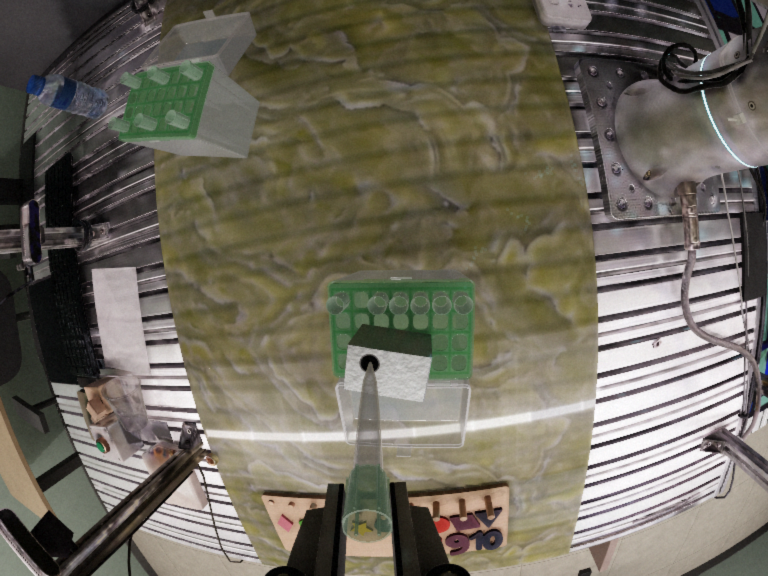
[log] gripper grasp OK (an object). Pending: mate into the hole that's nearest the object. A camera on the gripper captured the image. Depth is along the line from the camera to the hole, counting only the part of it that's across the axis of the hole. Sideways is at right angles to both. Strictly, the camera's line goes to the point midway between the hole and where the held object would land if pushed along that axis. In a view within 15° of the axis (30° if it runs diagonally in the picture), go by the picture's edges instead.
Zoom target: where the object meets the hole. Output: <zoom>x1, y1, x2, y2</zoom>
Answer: <zoom>310, 310, 410, 410</zoom>
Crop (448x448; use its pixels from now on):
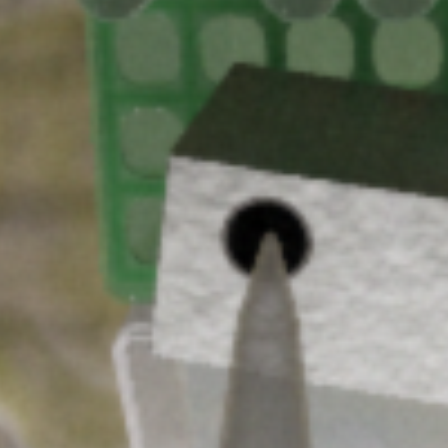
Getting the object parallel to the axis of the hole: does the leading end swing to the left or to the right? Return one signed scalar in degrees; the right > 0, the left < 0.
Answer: 7.0
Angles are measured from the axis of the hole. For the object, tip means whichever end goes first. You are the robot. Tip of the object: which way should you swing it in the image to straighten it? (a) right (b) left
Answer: a
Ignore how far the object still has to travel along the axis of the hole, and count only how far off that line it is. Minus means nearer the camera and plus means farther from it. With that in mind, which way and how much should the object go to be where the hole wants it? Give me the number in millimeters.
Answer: +1.7 mm
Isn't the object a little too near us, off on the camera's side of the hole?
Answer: Yes
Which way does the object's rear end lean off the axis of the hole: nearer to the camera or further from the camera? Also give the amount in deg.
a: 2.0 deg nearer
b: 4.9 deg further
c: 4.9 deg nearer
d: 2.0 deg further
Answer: c
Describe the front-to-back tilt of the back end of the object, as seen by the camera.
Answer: Leaning toward the camera
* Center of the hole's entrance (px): (266, 240)
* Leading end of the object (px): (270, 237)
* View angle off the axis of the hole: 22.6 deg
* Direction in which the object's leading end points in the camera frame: [-0.03, -0.11, 0.99]
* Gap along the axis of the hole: 2.3 mm
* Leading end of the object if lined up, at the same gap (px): (264, 246)
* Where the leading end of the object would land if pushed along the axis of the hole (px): (272, 232)
